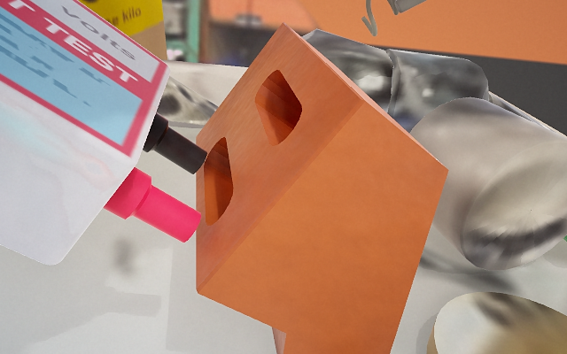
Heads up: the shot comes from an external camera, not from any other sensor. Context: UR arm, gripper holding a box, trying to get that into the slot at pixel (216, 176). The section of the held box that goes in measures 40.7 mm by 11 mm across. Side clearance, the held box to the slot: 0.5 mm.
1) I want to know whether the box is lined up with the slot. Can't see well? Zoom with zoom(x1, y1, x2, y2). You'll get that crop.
zoom(0, 44, 310, 354)
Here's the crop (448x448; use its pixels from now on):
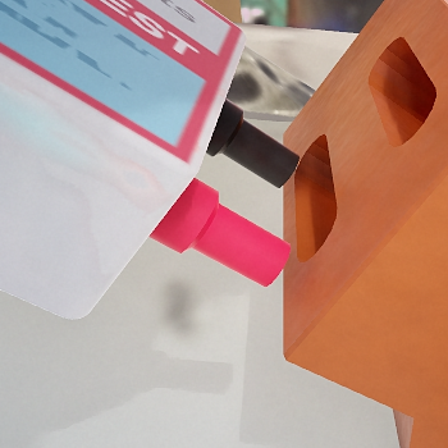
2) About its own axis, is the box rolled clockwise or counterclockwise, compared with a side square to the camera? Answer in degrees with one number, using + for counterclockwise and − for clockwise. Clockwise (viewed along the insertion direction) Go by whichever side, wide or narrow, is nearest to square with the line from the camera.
-31
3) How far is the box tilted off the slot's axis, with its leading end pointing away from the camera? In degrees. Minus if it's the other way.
-1
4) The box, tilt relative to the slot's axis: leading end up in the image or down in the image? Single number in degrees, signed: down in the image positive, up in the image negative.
1
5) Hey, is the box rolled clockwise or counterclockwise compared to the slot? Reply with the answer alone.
clockwise
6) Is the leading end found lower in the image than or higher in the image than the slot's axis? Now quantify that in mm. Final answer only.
lower, 6 mm
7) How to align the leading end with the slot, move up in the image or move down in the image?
up
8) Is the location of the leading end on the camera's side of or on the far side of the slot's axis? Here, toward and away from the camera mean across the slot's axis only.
camera's side
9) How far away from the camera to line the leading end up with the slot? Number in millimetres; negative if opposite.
7
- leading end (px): (282, 213)
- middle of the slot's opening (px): (313, 191)
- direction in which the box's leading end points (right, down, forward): [0.76, 0.51, 0.41]
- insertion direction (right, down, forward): [0.76, 0.49, 0.42]
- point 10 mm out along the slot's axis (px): (269, 164)
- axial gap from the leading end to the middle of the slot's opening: 5 mm
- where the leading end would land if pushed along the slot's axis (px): (305, 225)
